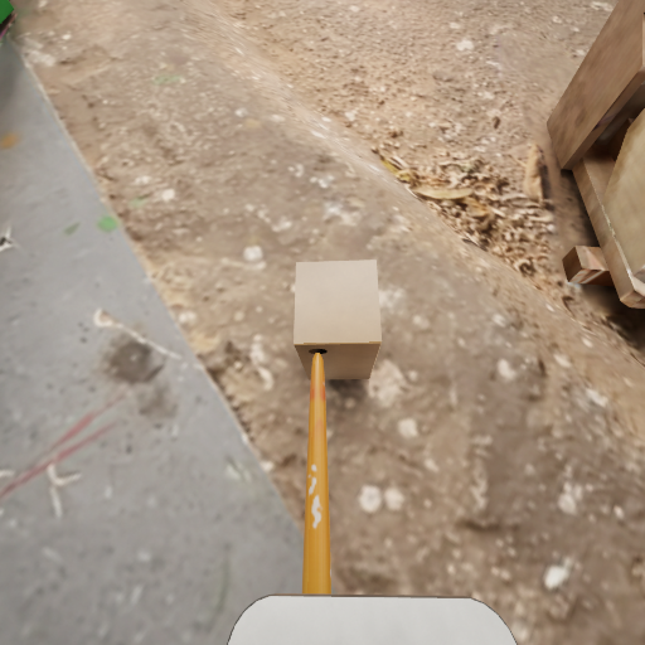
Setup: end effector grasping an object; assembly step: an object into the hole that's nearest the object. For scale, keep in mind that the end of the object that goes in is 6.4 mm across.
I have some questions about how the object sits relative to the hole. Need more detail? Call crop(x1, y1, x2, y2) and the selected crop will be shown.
crop(230, 300, 360, 430)
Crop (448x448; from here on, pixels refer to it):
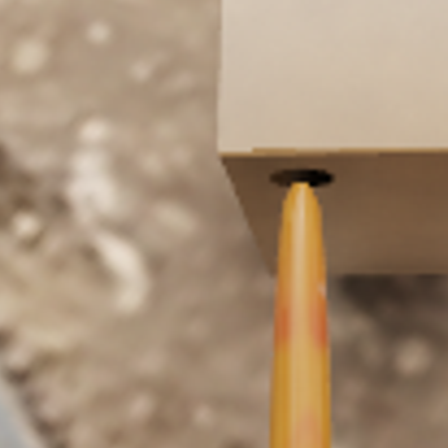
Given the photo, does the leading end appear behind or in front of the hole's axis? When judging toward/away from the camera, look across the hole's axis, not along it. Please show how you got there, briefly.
Leading end at [301, 184], hole at [301, 178]
Gap along the axis ≈ 3.2 mm
Pushed straight in, it lands at [301, 160]
Its miss has a component of 18.2 px toward the viewer
Scale that way ≈ 2.3 px/mm
Offset = 18.2 / 2.3 = 7.9 mm
Answer: in front
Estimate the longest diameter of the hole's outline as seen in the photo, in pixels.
65 px
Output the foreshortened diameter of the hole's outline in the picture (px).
19 px
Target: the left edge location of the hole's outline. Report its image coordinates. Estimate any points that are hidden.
[269, 178]
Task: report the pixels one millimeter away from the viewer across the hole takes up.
2.2
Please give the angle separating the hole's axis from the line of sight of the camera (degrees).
73°
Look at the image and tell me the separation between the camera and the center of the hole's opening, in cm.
16.0 cm
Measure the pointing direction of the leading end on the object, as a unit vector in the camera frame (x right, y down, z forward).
[0.00, -0.93, 0.37]
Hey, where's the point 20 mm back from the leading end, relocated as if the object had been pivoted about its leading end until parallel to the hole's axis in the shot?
[301, 346]
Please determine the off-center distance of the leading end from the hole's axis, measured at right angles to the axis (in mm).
7.9 mm
